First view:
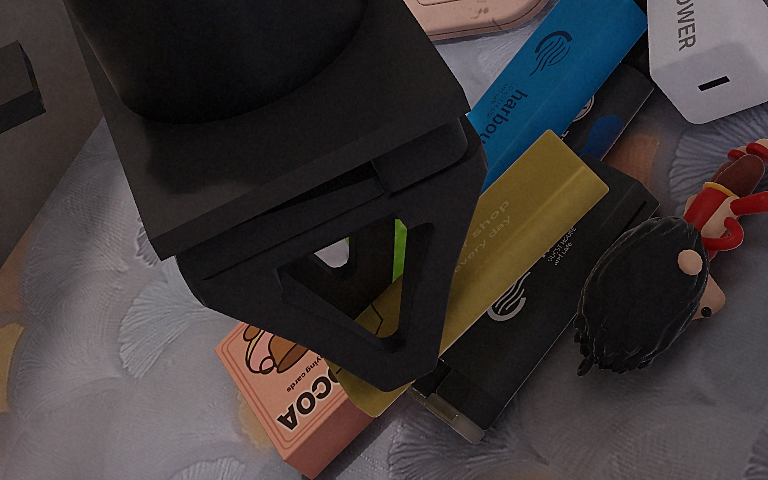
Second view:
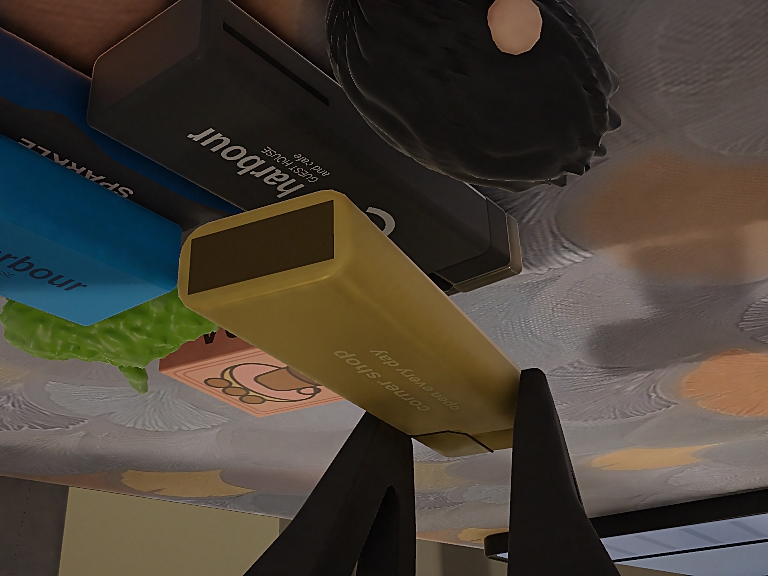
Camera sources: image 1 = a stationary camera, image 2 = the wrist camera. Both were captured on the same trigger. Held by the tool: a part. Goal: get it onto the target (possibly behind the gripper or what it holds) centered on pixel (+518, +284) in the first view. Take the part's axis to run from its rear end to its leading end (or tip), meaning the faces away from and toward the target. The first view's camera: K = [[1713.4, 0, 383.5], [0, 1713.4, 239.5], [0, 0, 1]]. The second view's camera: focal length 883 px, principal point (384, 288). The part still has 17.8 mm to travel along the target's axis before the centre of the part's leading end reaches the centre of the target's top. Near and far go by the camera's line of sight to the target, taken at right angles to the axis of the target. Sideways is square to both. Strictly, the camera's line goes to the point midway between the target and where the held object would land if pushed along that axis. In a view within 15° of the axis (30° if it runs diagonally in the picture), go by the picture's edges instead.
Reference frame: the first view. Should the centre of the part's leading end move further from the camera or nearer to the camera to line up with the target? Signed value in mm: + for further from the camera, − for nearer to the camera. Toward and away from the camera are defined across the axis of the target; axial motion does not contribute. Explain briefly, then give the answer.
The first view: leading end at (475, 284), target at (518, 284)
The second view: leading end at (401, 320), target at (338, 212)
Let g be the gap along the axis, d the offset away from the first view's camera, and s the offset downward in the first view
s ≈ 7.4 mm
In the first view it looks 7.8 mm out along the axis: 0.7 g + 0.71 d - 0.01 s = 7.8
In the second view it looks 9.5 mm across the axis (right is positive): -0.84 d + 0.55 s = 9.5
Solving: g = 17.8 mm, d = -6.5 mm
Final answer: 6.5
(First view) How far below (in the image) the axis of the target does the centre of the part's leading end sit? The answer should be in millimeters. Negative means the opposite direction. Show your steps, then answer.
Leading end at (475, 284), target at (518, 284)
Gap along the axis ≈ 17.8 mm
Pushed straight on, it lands at (512, 318)
Its miss has a component of 28.9 px toward the bottom of the picture
Scale that way ≈ 3.9 px/mm
Offset = 28.9 / 3.9 = 7.4 mm
Final answer: 7.4
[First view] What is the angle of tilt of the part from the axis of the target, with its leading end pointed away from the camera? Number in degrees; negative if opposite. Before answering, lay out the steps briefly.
Leading end at (475, 284)
10 mm back along its center line: (453, 265)
If it were straight, that would be at (453, 265)
The difference has a component of 0.4 px further from the camera
At about 2.82 px/mm, that's 0.4 / 2.82 = 0.1 mm
Its rear end leans asin(0.1 / 10) = 1° that way, so its leading end points nearer to the camera
Final answer: -1
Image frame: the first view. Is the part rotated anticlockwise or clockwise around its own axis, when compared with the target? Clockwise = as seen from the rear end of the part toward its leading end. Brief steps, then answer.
Across its leading end, its midline runs from (361, 396) to (591, 170)
Matched to the target, that would run from (377, 414) to (572, 156)
So it's rolled about 12° clockwise
Final answer: Clockwise
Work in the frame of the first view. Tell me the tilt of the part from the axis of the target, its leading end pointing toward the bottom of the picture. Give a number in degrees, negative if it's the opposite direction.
-1
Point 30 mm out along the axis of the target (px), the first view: (455, 226)
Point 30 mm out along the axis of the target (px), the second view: (341, 390)
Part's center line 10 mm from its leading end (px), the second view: (404, 382)
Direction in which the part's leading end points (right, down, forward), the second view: [-0.03, -0.90, 0.42]
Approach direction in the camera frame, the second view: [-0.04, -0.90, 0.44]
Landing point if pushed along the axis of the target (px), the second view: (396, 220)
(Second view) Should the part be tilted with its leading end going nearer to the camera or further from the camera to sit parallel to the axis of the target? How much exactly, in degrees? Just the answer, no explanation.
1 deg further
